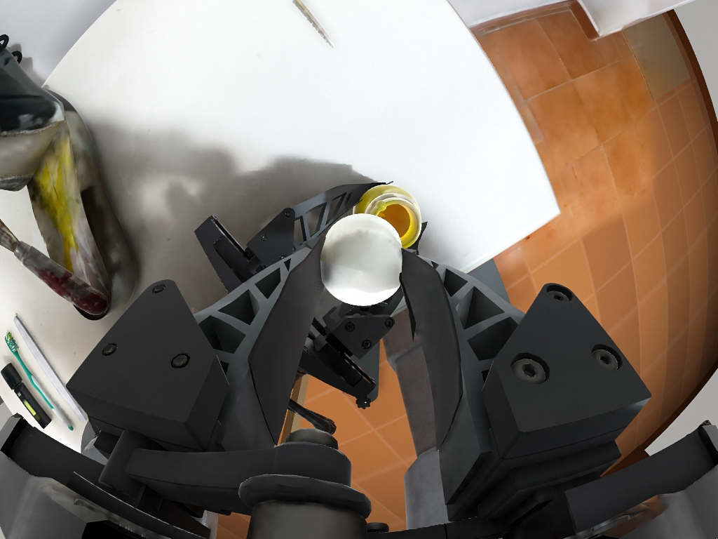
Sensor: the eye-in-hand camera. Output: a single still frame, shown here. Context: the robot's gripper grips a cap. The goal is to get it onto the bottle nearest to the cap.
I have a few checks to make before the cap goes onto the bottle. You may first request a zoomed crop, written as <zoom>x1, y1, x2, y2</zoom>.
<zoom>280, 160, 490, 370</zoom>
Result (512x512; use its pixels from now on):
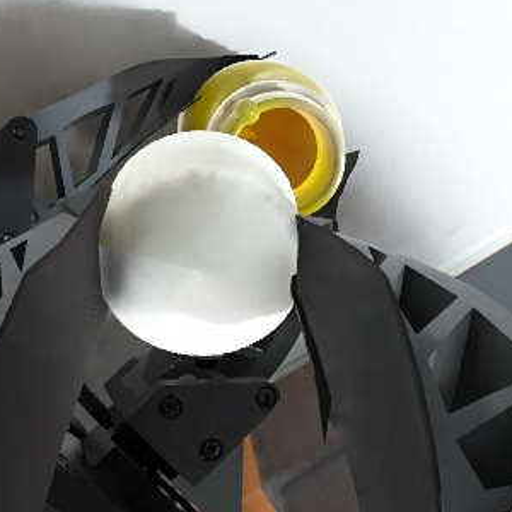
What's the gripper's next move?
Swing the cap's tail end 3 deg right and 14 deg up in the image, pivoting on its leading end. Shift the cap 18.2 mm right and 6.8 mm up in the image. Then slide it straight on.
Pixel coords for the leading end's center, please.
(201, 221)
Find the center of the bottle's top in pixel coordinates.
(282, 156)
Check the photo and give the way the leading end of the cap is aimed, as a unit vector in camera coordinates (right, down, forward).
[0.02, -0.48, 0.87]
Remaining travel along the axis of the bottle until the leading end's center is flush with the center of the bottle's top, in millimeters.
Can't tell exactly from nearly end-on: about 20 to 37 mm. A look from the side would help.
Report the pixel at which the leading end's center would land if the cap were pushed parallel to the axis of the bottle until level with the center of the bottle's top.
(193, 189)
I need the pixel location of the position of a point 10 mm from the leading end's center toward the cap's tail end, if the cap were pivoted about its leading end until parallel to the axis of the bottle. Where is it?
(204, 234)
